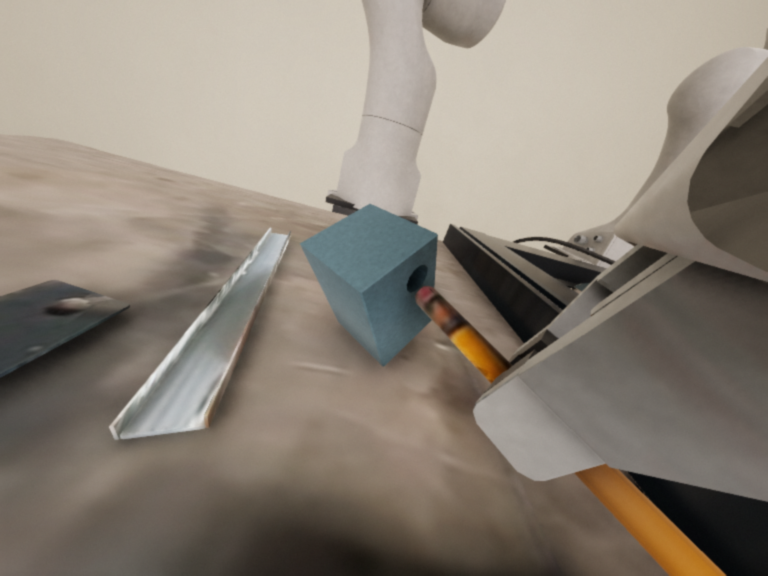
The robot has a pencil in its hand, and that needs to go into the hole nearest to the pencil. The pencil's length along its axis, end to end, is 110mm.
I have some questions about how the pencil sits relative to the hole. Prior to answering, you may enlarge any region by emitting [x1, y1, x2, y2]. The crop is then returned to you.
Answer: [380, 240, 500, 360]
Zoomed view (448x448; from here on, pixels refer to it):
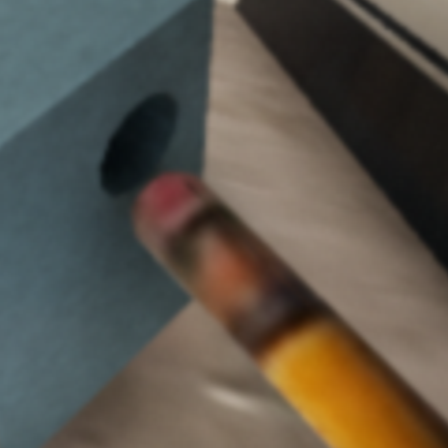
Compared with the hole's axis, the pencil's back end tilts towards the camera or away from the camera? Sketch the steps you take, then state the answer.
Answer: If it were straight, the pencil would be seen about 65° from end-on
It's seen about 72° from end-on
Its back end leans 72 - 65 = 7° away from the camera, so its leading end points towards the camera
Answer: away
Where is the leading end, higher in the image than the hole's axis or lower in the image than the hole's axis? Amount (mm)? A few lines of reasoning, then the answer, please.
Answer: Leading end at (154, 193), hole at (140, 145)
Gap along the axis ≈ 3.1 mm
Pushed straight in, it lands at (129, 176)
Its miss has a component of 32.4 px down in the image
Scale that way ≈ 10.39 px/mm
Offset = 32.4 / 10.39 = 3.1 mm
Answer: lower, 3.1 mm
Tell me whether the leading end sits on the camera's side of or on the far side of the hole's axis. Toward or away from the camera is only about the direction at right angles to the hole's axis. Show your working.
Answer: Leading end at (154, 193), hole at (140, 145)
Gap along the axis ≈ 3.1 mm
Pushed straight in, it lands at (129, 176)
Its miss has a component of 8.4 px away from the camera
Scale that way ≈ 4.74 px/mm
Offset = 8.4 / 4.74 = 1.8 mm
Answer: far side
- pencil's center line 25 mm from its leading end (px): (354, 399)
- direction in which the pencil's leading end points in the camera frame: [-0.60, -0.68, 0.42]
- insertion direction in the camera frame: [-0.68, -0.49, 0.55]
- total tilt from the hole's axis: 14°
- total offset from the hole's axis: 3.6 mm
